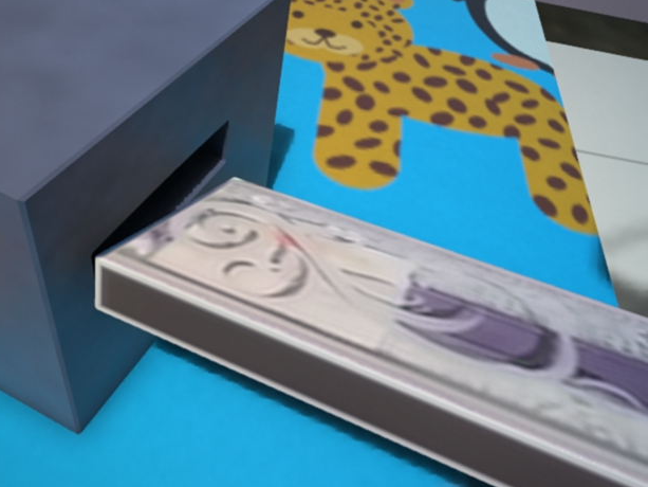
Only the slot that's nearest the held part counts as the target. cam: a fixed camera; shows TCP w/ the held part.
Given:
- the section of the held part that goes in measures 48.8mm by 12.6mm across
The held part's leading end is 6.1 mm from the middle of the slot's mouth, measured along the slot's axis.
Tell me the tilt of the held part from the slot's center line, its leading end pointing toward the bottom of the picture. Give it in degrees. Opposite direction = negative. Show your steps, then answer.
Leading end at (172, 233)
50 mm back along its center line: (393, 318)
If it were straight, that would be at (388, 337)
The difference has a component of 19.0 px toward the top of the picture
At about 5.21 px/mm, that's 19.0 / 5.21 = 3.6 mm
Its back end leans asin(3.6 / 50) = 4° that way, so its leading end points toward the bottom of the picture
So: 4

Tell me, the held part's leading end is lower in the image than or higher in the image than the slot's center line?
lower

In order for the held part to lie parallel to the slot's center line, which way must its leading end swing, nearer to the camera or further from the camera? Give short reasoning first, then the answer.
If it were straight, the held part would be seen about 68° from end-on
It's seen about 61° from end-on
Its back end leans 68 - 61 = 7° nearer to the camera, so its leading end points further from the camera
So: nearer

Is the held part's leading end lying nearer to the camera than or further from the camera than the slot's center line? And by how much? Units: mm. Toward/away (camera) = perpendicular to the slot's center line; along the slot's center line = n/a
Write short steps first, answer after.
Leading end at (172, 233), slot at (168, 201)
Gap along the axis ≈ 6.1 mm
Pushed straight in, it lands at (148, 222)
Its miss has a component of 8.8 px nearer to the camera
Scale that way ≈ 1.94 px/mm
Offset = 8.8 / 1.94 = 4.5 mm
So: nearer, 4.5 mm

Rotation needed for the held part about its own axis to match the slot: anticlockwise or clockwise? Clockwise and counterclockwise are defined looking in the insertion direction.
anticlockwise

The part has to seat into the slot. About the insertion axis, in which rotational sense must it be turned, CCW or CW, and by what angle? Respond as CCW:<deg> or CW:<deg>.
CCW:18

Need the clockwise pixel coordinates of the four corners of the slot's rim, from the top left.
(90, 252), (229, 117), (225, 163), (97, 299)

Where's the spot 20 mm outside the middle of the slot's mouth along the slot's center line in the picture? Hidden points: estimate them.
(247, 238)

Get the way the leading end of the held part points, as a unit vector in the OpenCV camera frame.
[-0.90, -0.32, 0.30]

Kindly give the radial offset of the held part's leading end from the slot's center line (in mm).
7.5 mm
